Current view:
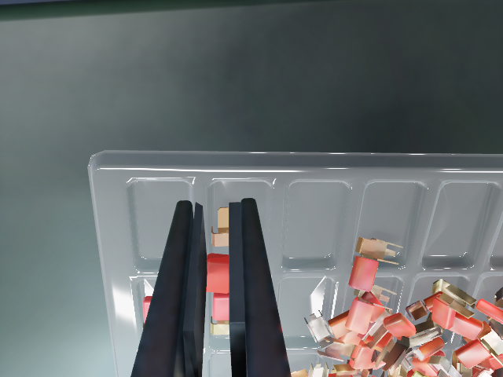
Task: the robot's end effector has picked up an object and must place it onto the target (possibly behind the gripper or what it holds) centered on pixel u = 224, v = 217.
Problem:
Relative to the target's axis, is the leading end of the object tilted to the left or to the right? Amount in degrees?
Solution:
1.5° right
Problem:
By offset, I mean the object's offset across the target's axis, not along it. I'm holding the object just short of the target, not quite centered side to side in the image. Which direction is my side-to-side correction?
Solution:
Rightward.
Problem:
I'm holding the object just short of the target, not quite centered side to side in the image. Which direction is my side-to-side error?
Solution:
Leftward.
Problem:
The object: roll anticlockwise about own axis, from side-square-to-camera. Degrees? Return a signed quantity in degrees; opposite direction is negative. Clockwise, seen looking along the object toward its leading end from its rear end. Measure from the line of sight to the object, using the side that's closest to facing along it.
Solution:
-6.1
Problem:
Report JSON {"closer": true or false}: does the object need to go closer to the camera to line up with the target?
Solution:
{"closer": false}
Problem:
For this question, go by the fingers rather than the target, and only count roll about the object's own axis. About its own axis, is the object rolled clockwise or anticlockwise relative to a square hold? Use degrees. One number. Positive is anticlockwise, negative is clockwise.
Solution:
-9.9
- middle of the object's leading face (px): [218, 267]
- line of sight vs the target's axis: 34.2°
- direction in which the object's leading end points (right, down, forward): [-0.04, -0.53, 0.85]
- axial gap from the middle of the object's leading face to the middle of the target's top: 27.2 mm
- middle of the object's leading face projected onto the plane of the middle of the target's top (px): [217, 213]
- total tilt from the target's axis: 1.8°
